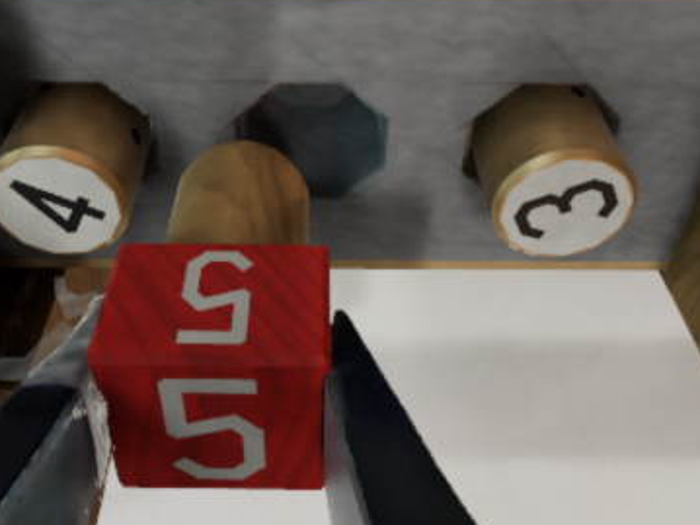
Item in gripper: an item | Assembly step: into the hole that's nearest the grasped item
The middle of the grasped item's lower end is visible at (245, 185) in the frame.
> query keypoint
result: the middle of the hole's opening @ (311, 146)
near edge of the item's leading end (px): (246, 137)
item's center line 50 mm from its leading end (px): (215, 425)
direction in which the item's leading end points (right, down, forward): [0.01, -0.59, 0.80]
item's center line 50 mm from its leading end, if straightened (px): (218, 427)
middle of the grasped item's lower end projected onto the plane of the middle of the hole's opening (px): (247, 160)
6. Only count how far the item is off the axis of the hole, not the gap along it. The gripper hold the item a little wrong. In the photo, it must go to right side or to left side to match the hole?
Right side
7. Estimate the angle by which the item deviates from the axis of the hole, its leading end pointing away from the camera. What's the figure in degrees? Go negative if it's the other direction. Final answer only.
0
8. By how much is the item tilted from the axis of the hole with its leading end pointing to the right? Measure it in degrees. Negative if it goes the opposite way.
0
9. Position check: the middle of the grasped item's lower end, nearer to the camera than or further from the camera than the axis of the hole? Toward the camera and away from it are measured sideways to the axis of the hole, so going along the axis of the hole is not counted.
further
